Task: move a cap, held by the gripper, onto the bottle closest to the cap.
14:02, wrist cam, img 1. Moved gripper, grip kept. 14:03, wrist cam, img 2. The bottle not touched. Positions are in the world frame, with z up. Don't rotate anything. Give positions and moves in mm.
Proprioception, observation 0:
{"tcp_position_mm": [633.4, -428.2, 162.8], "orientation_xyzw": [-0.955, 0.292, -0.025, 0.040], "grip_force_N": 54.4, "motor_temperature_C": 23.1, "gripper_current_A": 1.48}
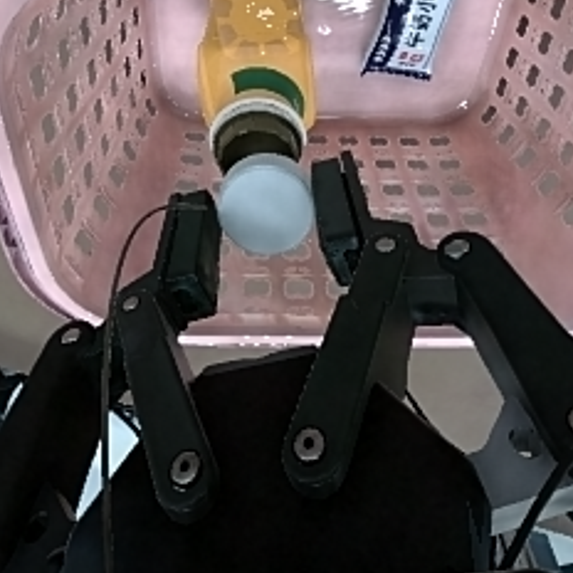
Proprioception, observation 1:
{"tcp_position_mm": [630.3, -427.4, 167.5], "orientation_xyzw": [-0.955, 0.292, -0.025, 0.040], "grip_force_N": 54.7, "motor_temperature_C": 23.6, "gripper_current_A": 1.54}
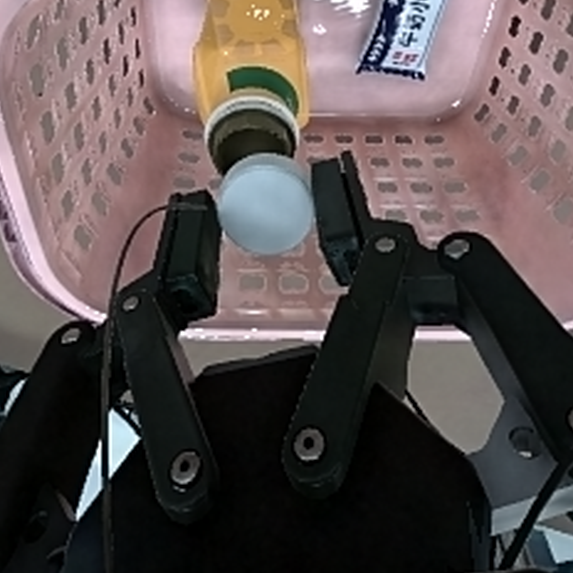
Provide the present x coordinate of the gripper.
630.3 mm

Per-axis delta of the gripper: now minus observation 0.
[-3.1, 0.8, 4.7]

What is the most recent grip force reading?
54.7 N
